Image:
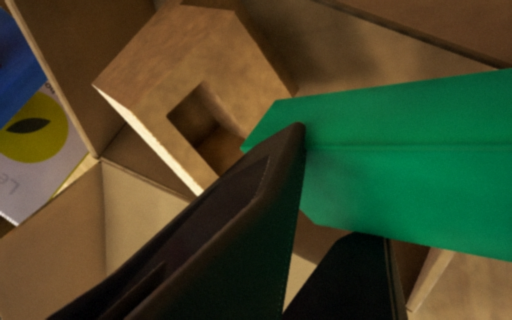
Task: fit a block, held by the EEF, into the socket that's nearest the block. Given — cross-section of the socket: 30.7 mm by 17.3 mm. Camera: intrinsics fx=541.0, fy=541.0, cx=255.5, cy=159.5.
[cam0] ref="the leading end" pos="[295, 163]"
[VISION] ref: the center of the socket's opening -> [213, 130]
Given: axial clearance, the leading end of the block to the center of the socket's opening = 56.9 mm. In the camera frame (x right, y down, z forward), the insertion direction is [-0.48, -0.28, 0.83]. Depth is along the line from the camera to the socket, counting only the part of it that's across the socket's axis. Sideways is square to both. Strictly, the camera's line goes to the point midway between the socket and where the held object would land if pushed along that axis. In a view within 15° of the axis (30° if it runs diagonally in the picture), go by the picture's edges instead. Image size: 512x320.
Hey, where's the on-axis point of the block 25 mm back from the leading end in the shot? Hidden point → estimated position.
[371, 166]
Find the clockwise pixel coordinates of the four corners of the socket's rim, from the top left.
[165, 116], [204, 78], [256, 144], [220, 179]
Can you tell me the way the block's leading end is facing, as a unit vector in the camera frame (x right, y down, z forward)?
[-0.53, -0.02, 0.85]
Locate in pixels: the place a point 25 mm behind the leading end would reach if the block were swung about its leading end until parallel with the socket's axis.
[365, 200]
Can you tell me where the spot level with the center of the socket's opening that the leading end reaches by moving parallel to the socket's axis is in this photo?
[199, 113]
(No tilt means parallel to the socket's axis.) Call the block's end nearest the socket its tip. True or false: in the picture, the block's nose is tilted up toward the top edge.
False
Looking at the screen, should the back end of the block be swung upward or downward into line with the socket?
downward
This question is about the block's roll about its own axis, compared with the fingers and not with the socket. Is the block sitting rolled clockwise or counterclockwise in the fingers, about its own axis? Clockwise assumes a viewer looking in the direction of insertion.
Counterclockwise
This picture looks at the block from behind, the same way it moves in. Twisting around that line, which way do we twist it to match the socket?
Clockwise.
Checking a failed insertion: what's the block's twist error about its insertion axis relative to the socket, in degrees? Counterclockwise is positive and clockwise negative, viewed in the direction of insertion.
3°
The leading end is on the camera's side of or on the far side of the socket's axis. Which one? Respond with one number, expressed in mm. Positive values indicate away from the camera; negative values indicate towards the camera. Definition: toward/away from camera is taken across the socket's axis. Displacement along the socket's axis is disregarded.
-7.5
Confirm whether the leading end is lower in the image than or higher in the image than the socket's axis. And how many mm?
2.9 mm higher
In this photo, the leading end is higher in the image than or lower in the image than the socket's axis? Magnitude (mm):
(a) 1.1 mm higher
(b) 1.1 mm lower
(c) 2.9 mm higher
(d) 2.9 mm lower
c
